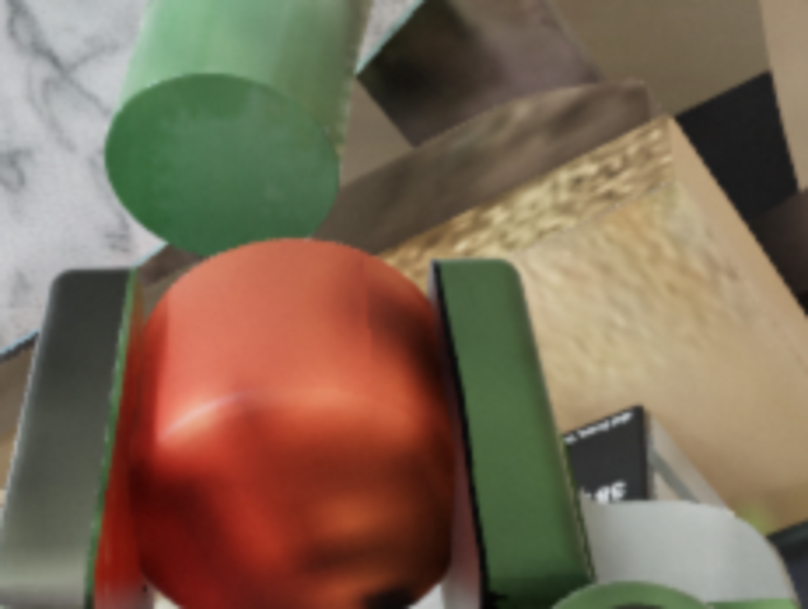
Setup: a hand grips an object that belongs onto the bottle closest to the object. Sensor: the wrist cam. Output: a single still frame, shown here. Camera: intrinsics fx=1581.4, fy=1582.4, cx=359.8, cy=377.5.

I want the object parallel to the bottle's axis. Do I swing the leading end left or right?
right
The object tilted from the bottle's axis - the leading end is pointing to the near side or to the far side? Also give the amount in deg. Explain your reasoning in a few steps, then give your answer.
If it were straight, the object would be seen about 46° from end-on
It's seen about 38° from end-on
Its back end leans 46 - 38 = 8° to the near side, so its leading end points to the far side
=> far side, 8°
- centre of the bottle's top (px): x=221, y=171
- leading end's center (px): x=295, y=368
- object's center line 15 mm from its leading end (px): x=298, y=498
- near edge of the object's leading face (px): x=321, y=238
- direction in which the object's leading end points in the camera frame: [-0.05, -0.62, 0.78]
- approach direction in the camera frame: [0.08, -0.71, 0.70]
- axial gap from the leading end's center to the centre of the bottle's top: 23.4 mm
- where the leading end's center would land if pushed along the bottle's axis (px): x=323, y=183
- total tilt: 10°
